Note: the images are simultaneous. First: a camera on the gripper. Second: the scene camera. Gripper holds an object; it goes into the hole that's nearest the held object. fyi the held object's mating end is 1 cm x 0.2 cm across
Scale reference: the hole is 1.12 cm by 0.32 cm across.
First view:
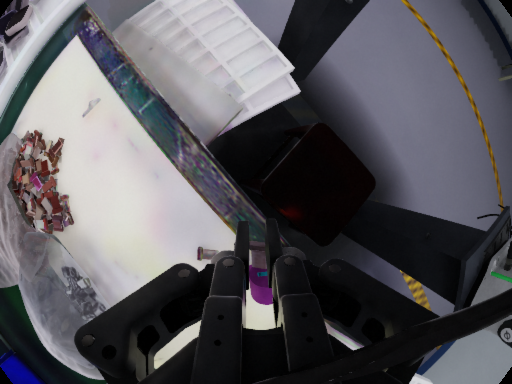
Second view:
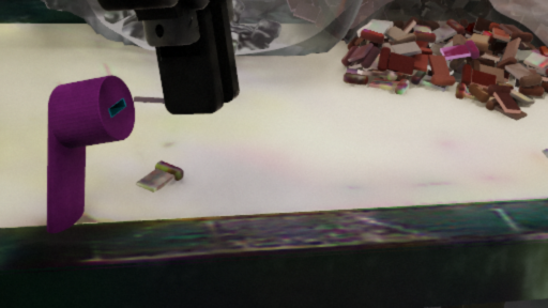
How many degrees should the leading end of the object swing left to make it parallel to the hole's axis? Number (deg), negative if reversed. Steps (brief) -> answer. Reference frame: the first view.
Leading end at (259, 267)
20 mm back along its center line: (258, 242)
If it were straight, that would be at (258, 246)
The difference has a component of 0.4 px right
At about 1.61 px/mm, that's 0.4 / 1.61 = 0.2 mm
Its rear end leans asin(0.2 / 20) = 1° that way, so its leading end points left
So: -1
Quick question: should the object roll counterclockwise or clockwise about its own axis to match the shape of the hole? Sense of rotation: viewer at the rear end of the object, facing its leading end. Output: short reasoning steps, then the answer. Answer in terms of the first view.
Across its leading end, its midline runs from (252, 266) to (266, 268)
Matched to the hole, that would run from (251, 268) to (266, 266)
So it's rolled about 24° clockwise
So: Counterclockwise
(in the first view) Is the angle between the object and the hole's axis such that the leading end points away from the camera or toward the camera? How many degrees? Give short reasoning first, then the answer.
Leading end at (259, 267)
20 mm back along its center line: (258, 242)
If it were straight, that would be at (258, 246)
The difference has a component of 4.3 px away from the camera
At about 1.09 px/mm, that's 4.3 / 1.09 = 3.9 mm
Its rear end leans asin(3.9 / 20) = 11° that way, so its leading end points toward the camera
So: Toward, 11 degrees
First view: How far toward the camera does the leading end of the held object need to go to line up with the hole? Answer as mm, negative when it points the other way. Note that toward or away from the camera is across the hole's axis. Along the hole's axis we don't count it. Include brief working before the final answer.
The first view: leading end at (259, 267), hole at (266, 273)
The second view: leading end at (140, 99), hole at (117, 107)
Let g be the gap along the axis, d the offset away from the first view's camera, and s the offset to the right in the first view
s ≈ -4.9 mm
In the first view it looks 4.2 mm out along the axis: 0.63 g + 0.78 d + 0.02 s = 4.2
In the second view it looks -1.5 mm across the axis (down is positive): 0.99 d + 0.16 s = -1.5
Solving: g = 7.7 mm, d = -0.7 mm
So: -0.7
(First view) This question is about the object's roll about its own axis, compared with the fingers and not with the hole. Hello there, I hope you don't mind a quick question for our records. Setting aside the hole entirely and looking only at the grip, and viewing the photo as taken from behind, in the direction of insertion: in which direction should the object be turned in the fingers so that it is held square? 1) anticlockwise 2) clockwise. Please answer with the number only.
1
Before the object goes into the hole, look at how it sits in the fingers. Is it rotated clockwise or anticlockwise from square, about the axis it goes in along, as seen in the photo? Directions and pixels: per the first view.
It's rotated clockwise from square.
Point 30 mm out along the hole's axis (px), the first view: (265, 242)
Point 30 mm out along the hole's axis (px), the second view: (185, 95)
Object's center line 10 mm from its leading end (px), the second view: (163, 101)
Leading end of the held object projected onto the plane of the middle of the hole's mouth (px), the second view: (123, 102)
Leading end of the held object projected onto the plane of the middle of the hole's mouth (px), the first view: (259, 274)
